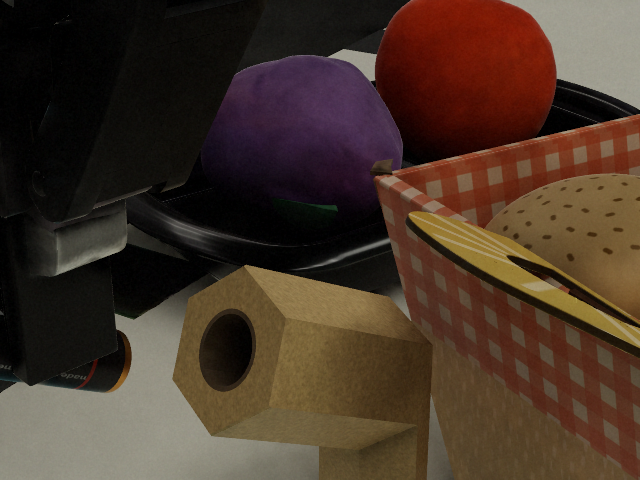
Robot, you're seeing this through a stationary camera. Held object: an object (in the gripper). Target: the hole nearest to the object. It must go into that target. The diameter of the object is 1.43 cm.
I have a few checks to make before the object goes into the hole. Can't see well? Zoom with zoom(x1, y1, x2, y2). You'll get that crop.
zoom(20, 200, 300, 480)
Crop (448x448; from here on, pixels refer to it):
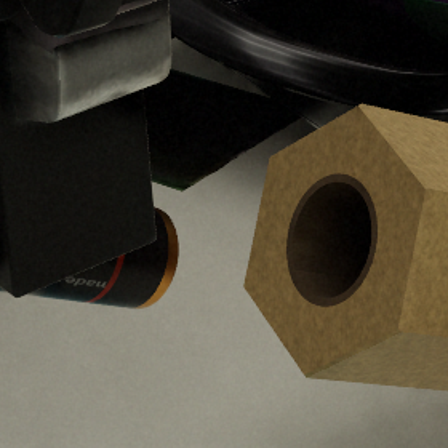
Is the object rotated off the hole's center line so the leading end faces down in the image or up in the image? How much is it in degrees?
Down, 1°
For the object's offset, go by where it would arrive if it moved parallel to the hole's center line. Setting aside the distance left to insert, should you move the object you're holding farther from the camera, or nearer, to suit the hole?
Nearer
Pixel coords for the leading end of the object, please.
(149, 258)
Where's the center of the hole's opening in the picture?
(331, 239)
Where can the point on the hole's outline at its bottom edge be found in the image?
(322, 298)
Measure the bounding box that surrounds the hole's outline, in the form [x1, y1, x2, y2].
[291, 182, 371, 297]
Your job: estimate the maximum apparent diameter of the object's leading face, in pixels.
104 px
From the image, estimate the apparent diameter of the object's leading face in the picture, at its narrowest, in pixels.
62 px
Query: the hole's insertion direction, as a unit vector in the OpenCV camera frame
[0.68, 0.18, 0.71]
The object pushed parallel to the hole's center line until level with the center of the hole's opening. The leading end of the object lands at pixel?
(311, 280)
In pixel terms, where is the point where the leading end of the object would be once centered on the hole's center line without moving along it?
(169, 214)
